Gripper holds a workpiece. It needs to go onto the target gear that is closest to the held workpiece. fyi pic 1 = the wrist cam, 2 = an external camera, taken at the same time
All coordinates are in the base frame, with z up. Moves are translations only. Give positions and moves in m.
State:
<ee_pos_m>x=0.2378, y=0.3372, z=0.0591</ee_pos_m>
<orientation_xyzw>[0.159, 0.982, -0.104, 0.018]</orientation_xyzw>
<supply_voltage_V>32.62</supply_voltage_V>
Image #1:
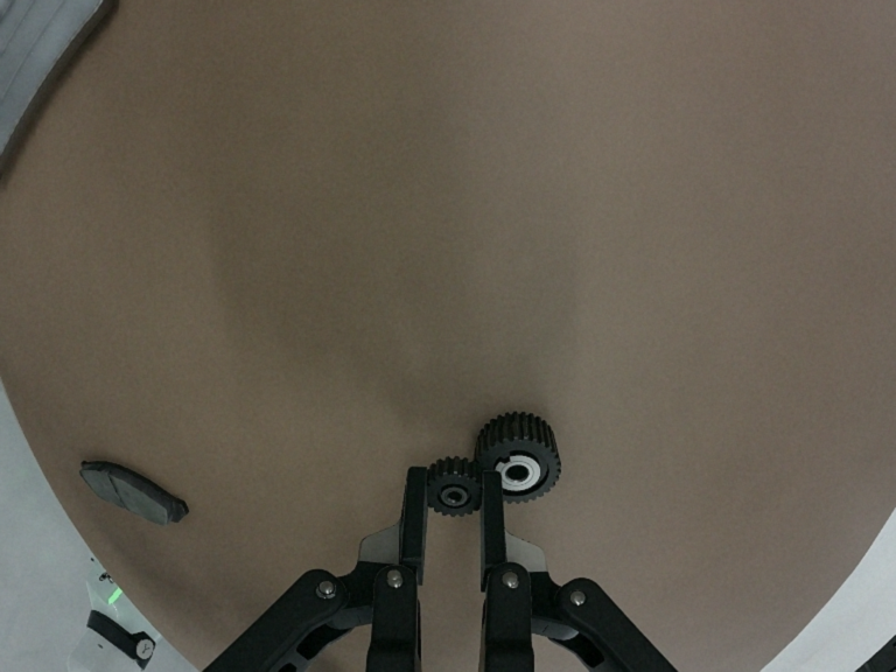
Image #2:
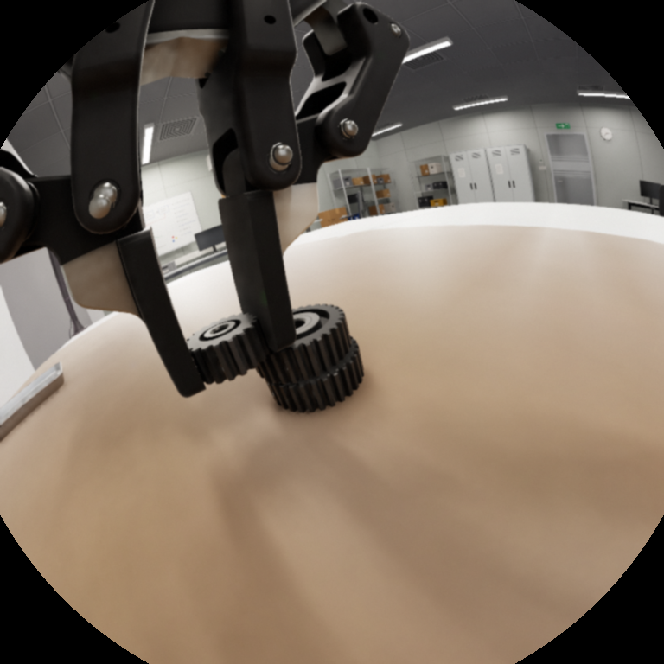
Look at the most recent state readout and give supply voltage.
32.62 V

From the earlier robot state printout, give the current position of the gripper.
x=0.2378, y=0.3372, z=0.0591

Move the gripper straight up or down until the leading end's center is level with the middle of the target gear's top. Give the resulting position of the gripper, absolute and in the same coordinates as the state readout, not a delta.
x=0.2378, y=0.3372, z=0.0587

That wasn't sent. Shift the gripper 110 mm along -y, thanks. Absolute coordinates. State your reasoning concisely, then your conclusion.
Now at x=0.2378, y=0.3372, z=0.0591
Move by x=0.0000, y=-0.1100, z=0.0000
x: 0.2378 + 0.0000 = 0.2378
y: 0.3372 - 0.1100 = 0.2272
z: 0.0591 + 0.0000 = 0.0591
Answer: x=0.2378, y=0.2272, z=0.0591
